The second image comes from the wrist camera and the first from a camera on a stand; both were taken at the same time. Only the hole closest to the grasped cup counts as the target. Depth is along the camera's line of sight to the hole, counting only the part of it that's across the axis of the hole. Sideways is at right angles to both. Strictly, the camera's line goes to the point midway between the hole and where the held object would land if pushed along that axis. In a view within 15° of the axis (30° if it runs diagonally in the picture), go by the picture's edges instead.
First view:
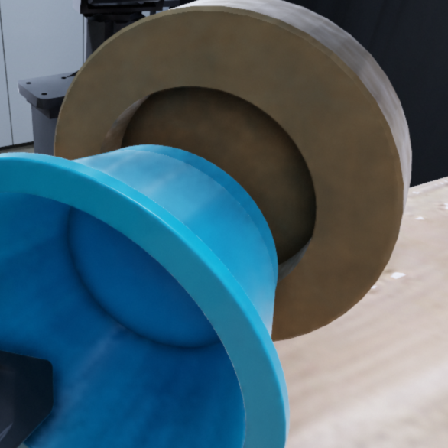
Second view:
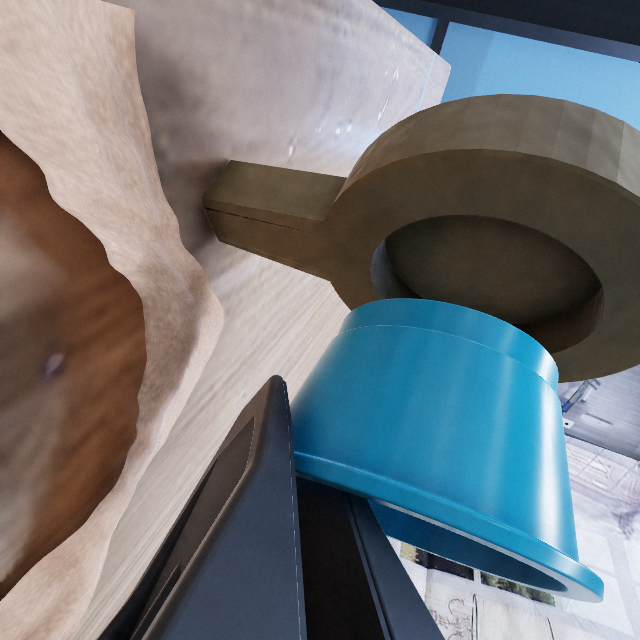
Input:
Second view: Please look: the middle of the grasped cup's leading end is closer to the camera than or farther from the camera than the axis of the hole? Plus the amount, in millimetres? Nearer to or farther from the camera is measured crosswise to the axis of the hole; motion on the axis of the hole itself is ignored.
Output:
0.9 mm farther

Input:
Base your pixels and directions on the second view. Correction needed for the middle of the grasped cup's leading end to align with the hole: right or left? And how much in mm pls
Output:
3.8 mm right

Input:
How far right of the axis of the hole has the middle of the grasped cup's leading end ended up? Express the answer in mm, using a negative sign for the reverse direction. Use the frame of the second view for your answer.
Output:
-3.8

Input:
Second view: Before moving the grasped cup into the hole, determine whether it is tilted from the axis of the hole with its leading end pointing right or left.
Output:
left

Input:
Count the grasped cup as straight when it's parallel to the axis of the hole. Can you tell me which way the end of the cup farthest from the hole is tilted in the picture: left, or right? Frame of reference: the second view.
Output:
Right

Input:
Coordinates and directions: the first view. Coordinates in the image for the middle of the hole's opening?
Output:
(191, 204)

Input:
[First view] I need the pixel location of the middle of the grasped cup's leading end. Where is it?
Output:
(159, 255)

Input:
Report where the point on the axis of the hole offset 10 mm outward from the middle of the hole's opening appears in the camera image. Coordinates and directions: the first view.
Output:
(175, 220)

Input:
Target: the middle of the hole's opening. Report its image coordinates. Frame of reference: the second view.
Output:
(473, 298)

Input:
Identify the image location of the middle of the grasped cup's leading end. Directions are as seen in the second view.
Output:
(439, 359)

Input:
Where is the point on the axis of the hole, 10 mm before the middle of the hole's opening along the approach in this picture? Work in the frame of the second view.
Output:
(465, 327)

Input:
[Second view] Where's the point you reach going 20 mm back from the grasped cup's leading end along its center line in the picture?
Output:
(421, 431)

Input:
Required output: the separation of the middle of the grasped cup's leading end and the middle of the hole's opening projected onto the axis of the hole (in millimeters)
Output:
21.1

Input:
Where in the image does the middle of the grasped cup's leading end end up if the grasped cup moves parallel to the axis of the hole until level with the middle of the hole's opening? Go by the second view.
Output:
(459, 296)

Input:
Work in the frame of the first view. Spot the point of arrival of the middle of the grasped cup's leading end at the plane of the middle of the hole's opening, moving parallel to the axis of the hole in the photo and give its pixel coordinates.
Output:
(194, 217)

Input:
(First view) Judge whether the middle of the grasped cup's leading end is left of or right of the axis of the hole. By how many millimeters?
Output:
2.9 mm right

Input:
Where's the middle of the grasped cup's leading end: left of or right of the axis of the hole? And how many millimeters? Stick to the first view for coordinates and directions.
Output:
2.9 mm right
